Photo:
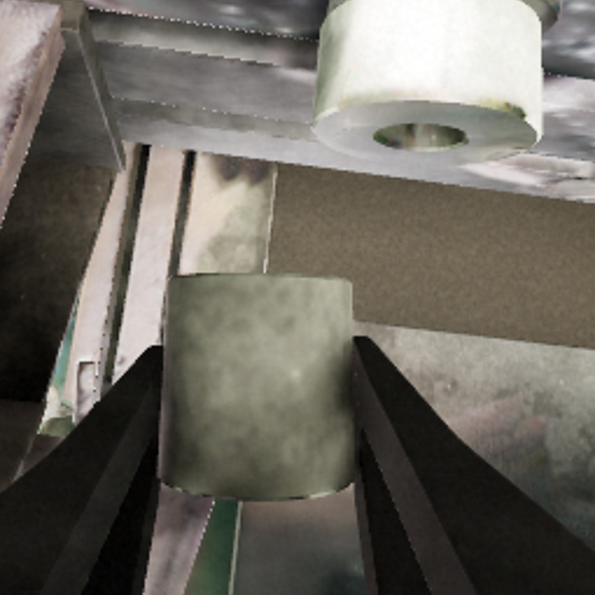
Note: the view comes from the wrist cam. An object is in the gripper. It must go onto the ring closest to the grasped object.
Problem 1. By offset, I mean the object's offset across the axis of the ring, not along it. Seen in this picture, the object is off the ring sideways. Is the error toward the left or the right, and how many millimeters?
Toward the left, 27.3 mm
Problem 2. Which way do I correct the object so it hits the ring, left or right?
right
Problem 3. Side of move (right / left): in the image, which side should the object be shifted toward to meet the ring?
Right
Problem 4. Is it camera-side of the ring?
No.
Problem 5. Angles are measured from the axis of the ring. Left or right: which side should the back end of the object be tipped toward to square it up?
Left
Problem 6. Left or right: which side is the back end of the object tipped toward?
Right
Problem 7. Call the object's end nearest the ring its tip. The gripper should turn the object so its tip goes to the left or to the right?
So the tip goes to the right.
